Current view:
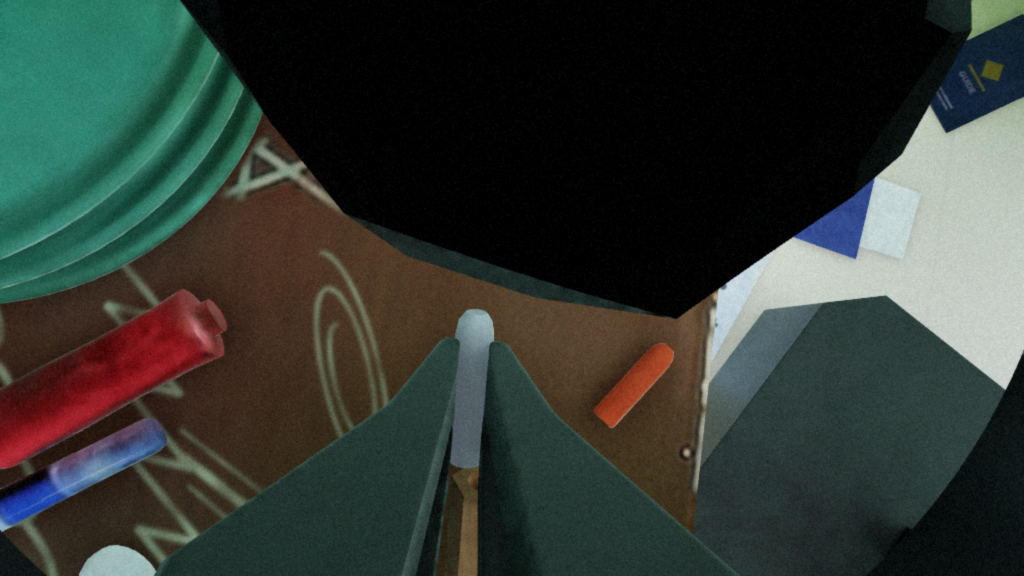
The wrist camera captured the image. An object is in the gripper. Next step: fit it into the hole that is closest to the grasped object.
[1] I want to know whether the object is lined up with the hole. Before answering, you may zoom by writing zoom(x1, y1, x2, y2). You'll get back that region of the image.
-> zoom(350, 296, 630, 576)
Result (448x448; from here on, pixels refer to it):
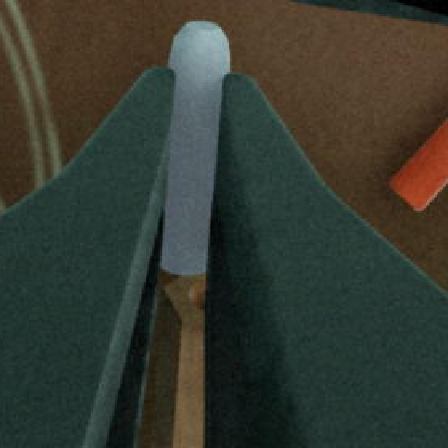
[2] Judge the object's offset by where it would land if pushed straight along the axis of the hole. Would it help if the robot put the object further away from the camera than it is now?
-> Yes
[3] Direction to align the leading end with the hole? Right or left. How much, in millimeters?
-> 4 mm right
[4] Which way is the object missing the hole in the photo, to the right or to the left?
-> It's missing it to the left.
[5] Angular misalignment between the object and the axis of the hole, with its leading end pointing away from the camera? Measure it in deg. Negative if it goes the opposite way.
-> -7
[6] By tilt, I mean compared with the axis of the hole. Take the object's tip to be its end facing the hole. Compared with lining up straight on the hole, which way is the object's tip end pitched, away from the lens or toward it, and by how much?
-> Toward the lens, 7°
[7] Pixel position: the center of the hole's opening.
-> [220, 295]
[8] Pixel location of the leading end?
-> [184, 263]
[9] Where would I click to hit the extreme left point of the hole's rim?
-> [188, 293]
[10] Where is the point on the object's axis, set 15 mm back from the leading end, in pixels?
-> [193, 139]
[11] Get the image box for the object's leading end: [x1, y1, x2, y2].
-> [154, 250, 213, 277]
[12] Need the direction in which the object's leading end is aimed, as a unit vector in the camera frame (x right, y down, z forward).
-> [-0.08, 0.97, 0.24]
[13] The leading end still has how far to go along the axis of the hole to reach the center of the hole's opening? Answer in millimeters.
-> 8 mm
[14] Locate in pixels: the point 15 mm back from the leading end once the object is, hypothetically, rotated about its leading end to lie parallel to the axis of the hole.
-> [193, 146]
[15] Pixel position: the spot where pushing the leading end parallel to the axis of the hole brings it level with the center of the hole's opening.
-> [179, 324]
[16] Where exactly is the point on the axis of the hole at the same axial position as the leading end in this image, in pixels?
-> [225, 236]
